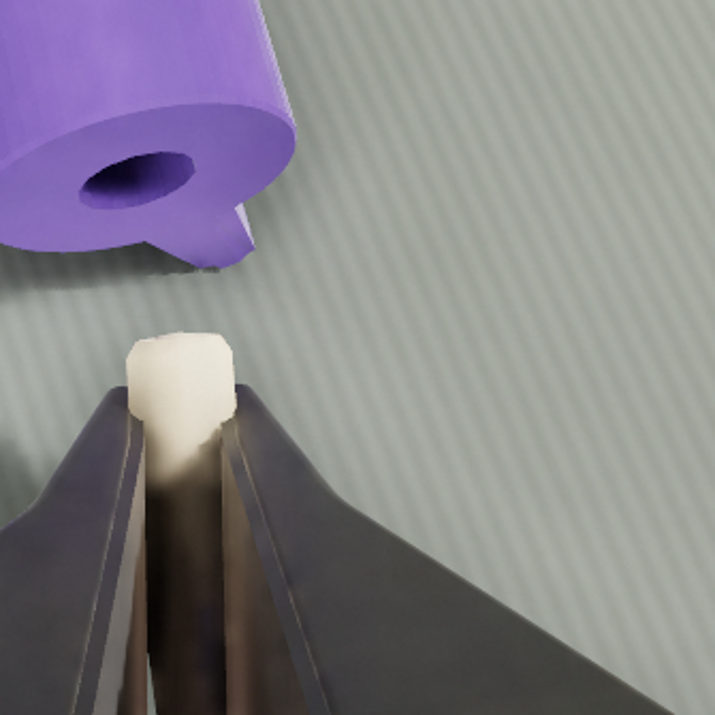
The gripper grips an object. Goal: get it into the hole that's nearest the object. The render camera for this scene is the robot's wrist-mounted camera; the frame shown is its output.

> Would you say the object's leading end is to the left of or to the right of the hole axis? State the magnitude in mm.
right, 0.2 mm

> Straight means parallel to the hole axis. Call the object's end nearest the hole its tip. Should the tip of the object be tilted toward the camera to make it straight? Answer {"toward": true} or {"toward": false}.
{"toward": false}

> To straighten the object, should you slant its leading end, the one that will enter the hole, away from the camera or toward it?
away

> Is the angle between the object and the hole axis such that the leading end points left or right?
right

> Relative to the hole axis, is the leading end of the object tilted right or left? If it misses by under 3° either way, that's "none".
right

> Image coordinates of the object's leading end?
[177, 332]

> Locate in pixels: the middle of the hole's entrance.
[137, 181]

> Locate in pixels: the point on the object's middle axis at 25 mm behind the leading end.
[200, 670]

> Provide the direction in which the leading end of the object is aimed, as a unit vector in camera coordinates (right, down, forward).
[-0.07, -0.97, 0.22]

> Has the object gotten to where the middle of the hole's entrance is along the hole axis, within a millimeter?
no

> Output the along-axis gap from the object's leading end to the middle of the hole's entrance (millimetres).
13.2 mm

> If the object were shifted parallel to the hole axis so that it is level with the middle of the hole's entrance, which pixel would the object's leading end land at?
[138, 178]
